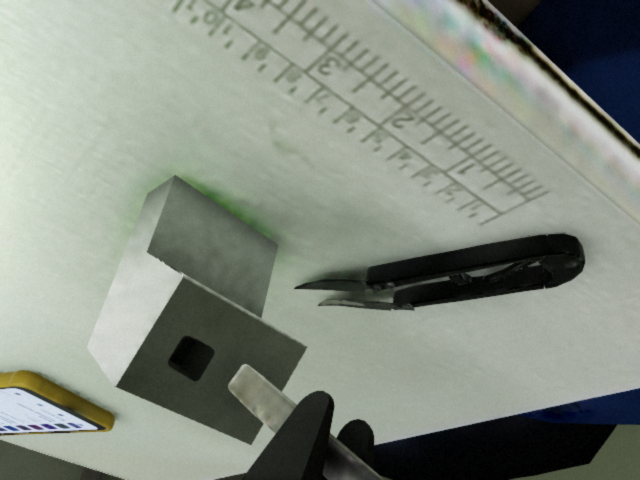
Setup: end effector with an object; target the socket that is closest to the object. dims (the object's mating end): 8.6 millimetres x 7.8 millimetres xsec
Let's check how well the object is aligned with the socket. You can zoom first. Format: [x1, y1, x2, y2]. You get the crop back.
[130, 280, 330, 480]
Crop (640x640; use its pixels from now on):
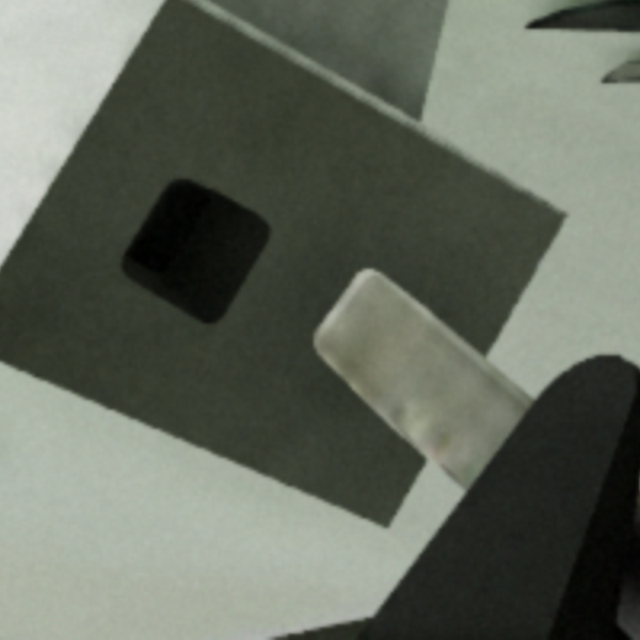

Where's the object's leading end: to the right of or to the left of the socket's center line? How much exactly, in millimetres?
right, 7 mm

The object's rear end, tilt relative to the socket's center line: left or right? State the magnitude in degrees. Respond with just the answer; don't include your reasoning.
left, 1°

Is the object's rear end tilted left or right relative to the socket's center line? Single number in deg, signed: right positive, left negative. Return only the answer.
-1

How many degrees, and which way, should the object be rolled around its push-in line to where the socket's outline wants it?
7° counterclockwise.

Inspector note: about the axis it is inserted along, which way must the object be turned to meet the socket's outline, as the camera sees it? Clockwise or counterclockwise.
counterclockwise

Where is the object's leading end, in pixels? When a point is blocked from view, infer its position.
[347, 310]

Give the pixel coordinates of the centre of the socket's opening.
[196, 250]

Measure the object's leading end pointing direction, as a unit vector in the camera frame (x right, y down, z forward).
[-0.51, -0.17, 0.85]

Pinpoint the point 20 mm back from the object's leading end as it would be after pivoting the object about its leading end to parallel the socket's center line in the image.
[468, 413]

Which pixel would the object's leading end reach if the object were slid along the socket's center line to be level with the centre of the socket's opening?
[272, 247]

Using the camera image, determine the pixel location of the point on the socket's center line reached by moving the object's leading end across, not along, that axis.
[266, 315]
